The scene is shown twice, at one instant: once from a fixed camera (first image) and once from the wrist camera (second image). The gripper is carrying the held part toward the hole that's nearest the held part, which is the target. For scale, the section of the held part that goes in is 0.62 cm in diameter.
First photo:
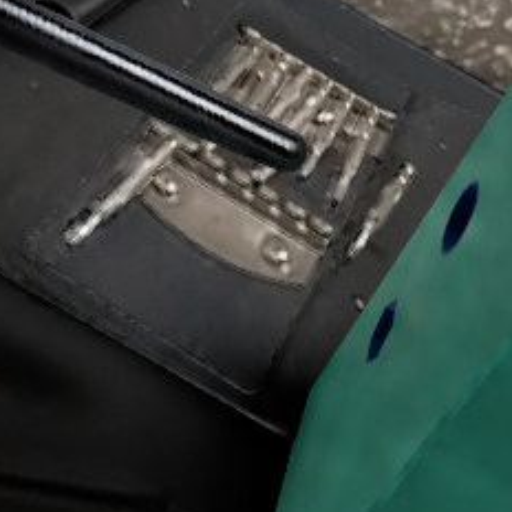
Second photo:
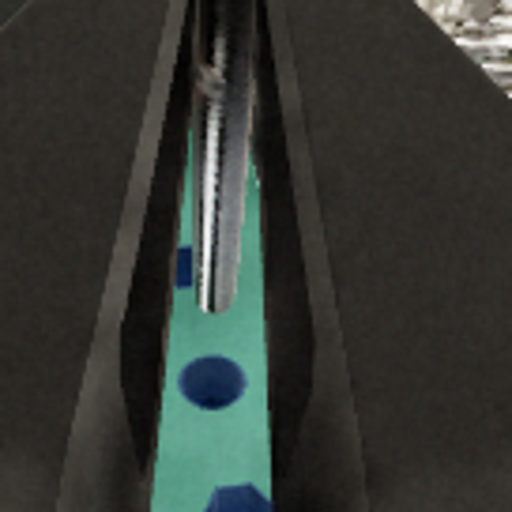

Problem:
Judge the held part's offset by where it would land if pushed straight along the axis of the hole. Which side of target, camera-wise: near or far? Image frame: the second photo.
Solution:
Far.
